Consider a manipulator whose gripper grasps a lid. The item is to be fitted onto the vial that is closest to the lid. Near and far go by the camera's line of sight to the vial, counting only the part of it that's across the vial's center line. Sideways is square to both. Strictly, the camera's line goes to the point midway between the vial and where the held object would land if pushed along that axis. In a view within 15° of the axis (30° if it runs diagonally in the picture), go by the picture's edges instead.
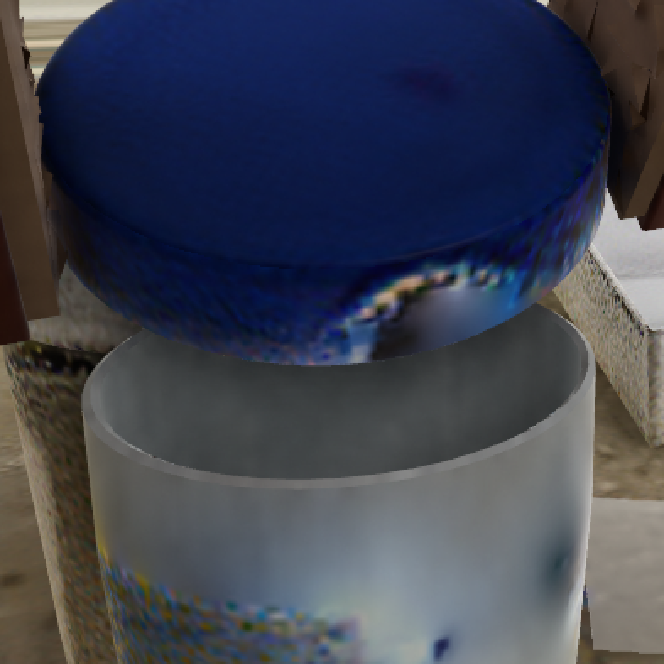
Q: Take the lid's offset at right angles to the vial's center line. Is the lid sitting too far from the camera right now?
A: Yes

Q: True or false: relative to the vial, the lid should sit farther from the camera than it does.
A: False

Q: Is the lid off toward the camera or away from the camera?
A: away from the camera

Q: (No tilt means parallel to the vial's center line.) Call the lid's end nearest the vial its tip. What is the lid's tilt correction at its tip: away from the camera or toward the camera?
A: The tip needs 22° toward the camera.

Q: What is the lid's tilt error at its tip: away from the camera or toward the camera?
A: The tip is off by 22° away from the camera.

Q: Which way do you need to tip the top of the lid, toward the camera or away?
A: away
